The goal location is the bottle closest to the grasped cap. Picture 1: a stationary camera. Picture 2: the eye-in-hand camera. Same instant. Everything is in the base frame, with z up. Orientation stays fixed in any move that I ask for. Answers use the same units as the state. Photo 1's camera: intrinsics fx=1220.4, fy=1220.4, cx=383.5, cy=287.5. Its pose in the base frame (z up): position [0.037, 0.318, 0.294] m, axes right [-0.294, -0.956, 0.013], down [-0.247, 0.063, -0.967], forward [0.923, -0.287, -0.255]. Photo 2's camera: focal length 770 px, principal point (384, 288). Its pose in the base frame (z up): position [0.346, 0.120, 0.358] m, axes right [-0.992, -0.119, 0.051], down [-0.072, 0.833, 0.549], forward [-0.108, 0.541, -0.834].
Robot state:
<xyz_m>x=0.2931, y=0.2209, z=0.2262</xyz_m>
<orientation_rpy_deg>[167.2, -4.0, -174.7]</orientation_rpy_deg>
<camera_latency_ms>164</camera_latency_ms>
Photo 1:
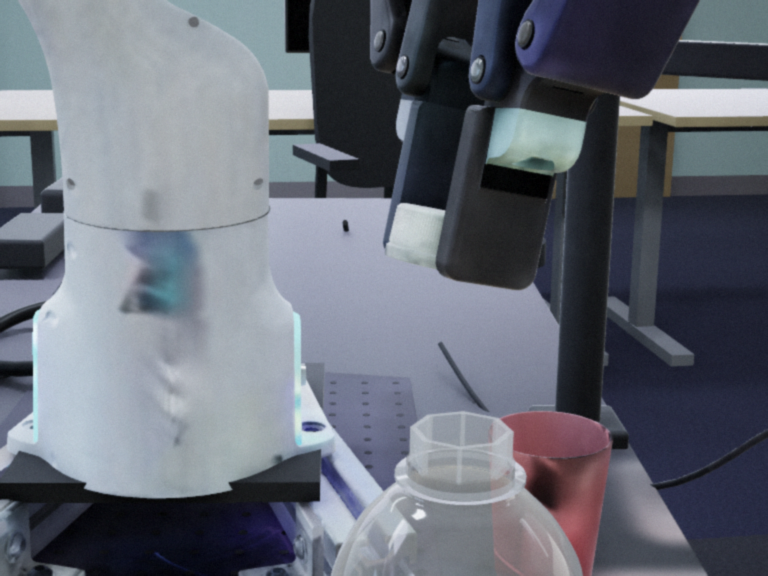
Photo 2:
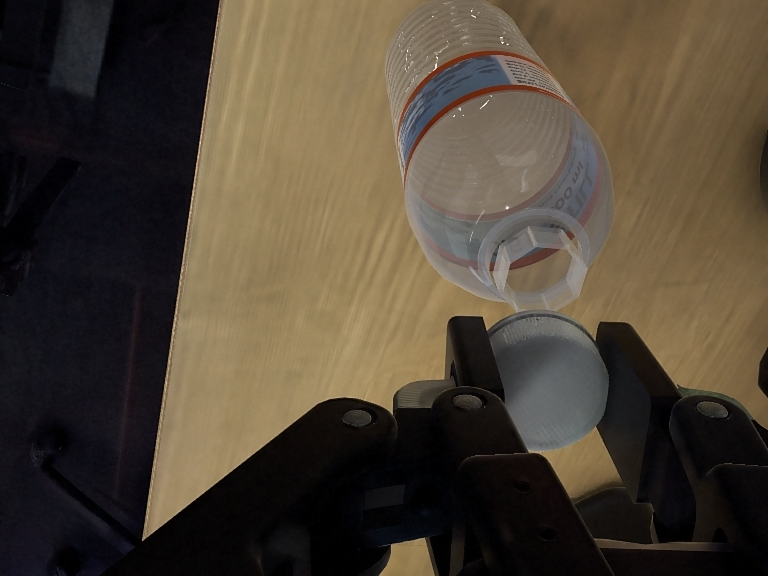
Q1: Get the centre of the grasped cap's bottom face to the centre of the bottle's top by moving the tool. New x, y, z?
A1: x=0.2832, y=0.2196, z=0.1900
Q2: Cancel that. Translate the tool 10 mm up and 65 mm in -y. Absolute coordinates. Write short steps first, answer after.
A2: Now at x=0.2931, y=0.2209, z=0.2262
Move by x=0.0000, y=-0.0650, z=0.0100
x: 0.2931 + 0.0000 = 0.2931
y: 0.2209 - 0.0650 = 0.1559
z: 0.2262 + 0.0100 = 0.2362
So: x=0.2931, y=0.1559, z=0.2362
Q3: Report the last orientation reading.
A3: [167.2, -4.0, -174.7]
